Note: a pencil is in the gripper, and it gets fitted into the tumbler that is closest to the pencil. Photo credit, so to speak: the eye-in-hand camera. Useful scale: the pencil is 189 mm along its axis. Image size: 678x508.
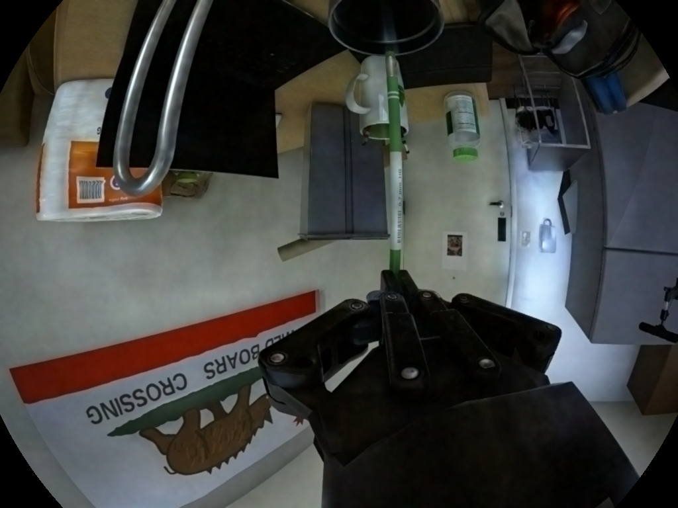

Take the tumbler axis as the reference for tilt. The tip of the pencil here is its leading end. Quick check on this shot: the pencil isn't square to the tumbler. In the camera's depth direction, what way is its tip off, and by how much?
Toward the camera, 9.8°

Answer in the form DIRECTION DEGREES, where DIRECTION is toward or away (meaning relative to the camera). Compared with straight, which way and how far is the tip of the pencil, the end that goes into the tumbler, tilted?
toward 9.8

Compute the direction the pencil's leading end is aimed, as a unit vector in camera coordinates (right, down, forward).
[-0.03, -0.96, -0.27]

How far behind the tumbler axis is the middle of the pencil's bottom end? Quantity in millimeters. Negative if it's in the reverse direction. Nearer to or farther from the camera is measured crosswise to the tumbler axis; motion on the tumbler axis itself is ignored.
-1.5

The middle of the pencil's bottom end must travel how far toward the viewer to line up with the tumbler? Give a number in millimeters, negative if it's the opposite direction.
-1.5

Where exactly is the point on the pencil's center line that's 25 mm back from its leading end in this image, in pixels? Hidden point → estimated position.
(392, 86)

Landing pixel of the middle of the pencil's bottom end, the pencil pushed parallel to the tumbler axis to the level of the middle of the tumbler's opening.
(386, 23)

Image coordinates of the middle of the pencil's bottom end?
(390, 52)

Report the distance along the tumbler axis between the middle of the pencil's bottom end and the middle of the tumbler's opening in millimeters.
28.0 mm

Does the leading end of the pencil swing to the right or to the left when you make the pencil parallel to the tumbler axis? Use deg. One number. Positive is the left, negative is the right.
+0.9

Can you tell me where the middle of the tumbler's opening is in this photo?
(386, 25)

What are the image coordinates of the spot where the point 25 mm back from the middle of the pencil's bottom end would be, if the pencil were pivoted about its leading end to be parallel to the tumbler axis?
(393, 83)
